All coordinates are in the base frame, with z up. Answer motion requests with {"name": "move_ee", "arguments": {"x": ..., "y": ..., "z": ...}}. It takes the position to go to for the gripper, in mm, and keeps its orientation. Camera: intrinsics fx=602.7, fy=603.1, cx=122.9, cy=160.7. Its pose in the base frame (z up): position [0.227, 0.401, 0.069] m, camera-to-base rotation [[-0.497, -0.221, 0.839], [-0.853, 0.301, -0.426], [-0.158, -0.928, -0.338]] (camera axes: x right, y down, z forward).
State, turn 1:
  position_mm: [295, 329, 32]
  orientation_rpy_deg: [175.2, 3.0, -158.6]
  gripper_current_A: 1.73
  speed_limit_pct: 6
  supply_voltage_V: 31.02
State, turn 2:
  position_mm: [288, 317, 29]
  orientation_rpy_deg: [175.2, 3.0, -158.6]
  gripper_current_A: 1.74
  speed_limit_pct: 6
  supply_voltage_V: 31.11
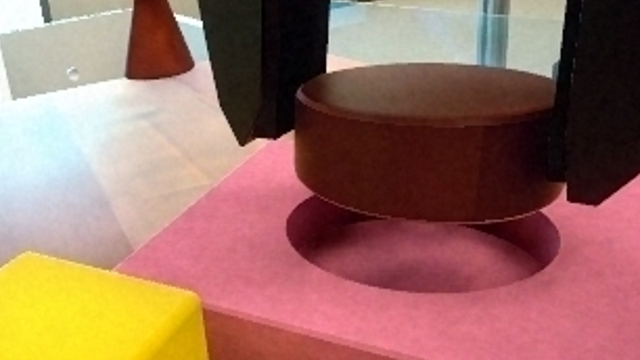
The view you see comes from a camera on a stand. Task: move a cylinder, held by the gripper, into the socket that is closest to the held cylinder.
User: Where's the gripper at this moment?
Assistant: [288, 317, 29]
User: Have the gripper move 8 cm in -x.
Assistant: {"name": "move_ee", "arguments": {"x": 208, "y": 317, "z": 29}}
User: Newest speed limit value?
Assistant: 6%
